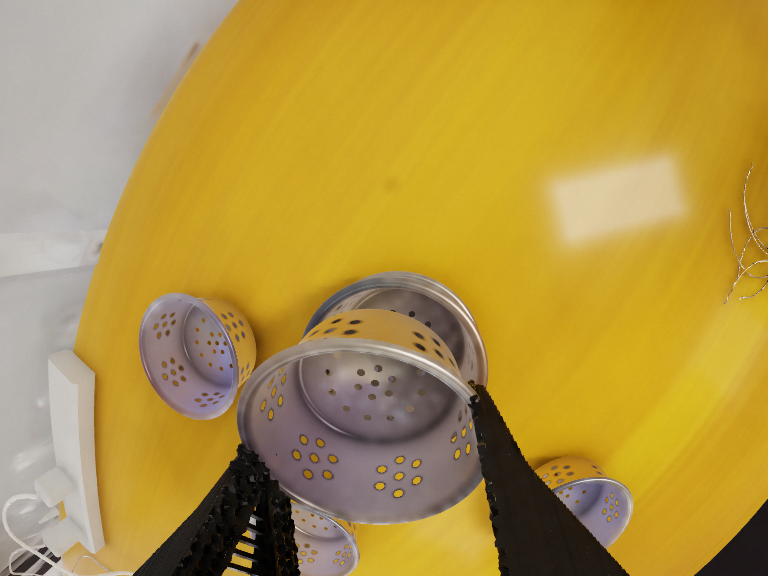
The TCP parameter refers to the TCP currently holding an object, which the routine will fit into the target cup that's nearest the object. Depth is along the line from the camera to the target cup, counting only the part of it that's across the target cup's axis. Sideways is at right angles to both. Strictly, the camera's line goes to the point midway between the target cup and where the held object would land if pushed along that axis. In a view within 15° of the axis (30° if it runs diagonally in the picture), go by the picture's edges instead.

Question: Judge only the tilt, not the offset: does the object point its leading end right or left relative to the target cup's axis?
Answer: Left

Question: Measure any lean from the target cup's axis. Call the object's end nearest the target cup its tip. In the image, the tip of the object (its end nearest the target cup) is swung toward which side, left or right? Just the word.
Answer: left

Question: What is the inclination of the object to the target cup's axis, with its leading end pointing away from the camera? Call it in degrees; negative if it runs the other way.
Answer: -11

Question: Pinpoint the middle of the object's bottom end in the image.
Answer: [375, 382]

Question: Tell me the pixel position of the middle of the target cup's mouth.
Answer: [390, 375]

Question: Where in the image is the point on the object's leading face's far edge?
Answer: [349, 435]

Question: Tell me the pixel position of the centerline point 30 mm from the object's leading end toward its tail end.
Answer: [363, 440]

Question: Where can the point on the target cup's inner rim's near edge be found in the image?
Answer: [426, 293]

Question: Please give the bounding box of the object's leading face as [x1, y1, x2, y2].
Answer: [295, 307, 458, 441]

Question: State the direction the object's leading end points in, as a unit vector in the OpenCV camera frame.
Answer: [0.10, -0.35, 0.93]

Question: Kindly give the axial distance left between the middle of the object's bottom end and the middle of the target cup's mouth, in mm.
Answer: 8.7 mm

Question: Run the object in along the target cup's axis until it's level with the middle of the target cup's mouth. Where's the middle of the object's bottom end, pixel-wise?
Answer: [379, 373]

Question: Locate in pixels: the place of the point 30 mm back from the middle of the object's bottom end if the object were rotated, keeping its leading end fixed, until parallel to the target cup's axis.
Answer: [355, 421]
